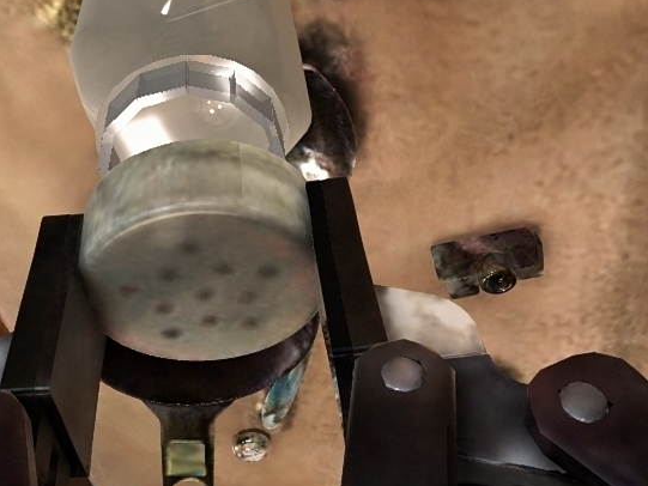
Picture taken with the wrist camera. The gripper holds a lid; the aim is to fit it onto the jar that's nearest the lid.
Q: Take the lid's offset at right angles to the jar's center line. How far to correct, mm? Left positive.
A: 2 mm
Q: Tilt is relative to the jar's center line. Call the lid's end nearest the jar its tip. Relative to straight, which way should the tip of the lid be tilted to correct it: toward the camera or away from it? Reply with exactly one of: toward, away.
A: away
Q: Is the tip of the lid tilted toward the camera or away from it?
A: toward
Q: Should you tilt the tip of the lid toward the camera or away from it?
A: away
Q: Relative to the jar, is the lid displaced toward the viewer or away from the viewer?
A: Away from the viewer
